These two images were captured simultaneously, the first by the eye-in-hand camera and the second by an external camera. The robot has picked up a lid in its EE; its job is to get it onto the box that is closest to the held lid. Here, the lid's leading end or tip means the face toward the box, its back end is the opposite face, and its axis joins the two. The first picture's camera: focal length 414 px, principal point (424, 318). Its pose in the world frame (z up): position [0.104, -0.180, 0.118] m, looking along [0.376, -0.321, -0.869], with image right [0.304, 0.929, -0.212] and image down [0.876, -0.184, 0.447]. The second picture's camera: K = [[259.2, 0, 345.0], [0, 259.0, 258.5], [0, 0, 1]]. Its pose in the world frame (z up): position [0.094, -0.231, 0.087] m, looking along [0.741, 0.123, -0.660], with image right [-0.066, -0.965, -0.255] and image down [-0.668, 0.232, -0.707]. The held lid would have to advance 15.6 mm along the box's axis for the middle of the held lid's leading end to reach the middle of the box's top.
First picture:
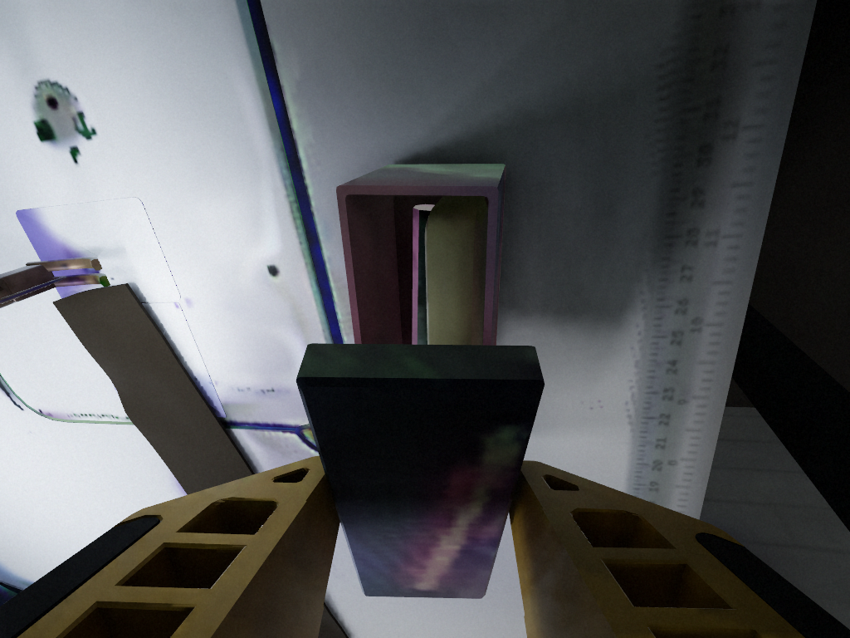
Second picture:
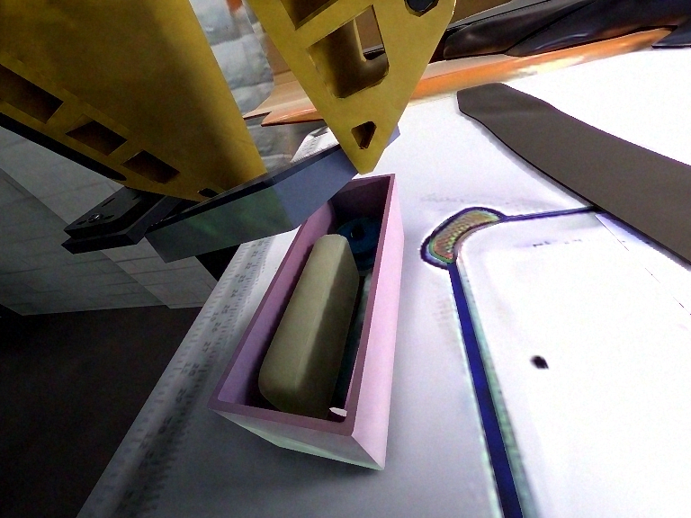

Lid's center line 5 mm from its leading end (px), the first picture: (422, 514)
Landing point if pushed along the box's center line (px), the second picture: (336, 215)
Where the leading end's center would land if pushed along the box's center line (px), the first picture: (435, 445)

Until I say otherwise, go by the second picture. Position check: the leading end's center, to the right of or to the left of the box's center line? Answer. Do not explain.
Right

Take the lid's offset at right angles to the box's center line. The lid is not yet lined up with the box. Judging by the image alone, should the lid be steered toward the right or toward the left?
Toward the left
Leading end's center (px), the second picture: (323, 176)
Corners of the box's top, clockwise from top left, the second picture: (322, 183), (394, 173), (350, 432), (206, 404)

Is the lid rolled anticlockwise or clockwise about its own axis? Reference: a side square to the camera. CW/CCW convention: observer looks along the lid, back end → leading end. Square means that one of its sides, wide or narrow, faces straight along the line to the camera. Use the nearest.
Clockwise

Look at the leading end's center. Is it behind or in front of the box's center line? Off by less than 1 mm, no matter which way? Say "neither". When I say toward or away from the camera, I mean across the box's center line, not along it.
Behind

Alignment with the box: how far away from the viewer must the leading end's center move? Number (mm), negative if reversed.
-19

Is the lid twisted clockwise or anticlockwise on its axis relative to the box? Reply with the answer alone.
Clockwise

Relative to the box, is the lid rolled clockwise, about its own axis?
Yes
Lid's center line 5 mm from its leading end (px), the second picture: (317, 161)

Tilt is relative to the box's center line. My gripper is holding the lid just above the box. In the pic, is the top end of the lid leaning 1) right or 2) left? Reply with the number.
2

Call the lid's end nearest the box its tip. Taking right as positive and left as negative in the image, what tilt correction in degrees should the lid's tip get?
-3°

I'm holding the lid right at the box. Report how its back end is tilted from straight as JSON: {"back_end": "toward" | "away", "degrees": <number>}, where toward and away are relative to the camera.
{"back_end": "away", "degrees": 17}

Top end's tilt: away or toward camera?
away
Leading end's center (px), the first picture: (423, 493)
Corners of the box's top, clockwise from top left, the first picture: (338, 188), (498, 190), (482, 520), (375, 502)
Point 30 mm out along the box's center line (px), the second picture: (293, 161)
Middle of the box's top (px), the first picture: (422, 383)
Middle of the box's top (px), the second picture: (330, 252)
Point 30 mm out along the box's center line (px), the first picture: (387, 478)

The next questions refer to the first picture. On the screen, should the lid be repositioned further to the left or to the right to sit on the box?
It should be repositioned further to the left.

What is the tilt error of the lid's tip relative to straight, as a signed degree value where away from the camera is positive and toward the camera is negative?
-11°

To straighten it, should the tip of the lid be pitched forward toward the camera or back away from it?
The tip should be pitched back away from the camera.

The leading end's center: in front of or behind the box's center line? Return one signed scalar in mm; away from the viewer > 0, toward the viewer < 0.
18

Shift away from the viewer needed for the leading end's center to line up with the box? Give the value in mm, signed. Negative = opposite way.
-18
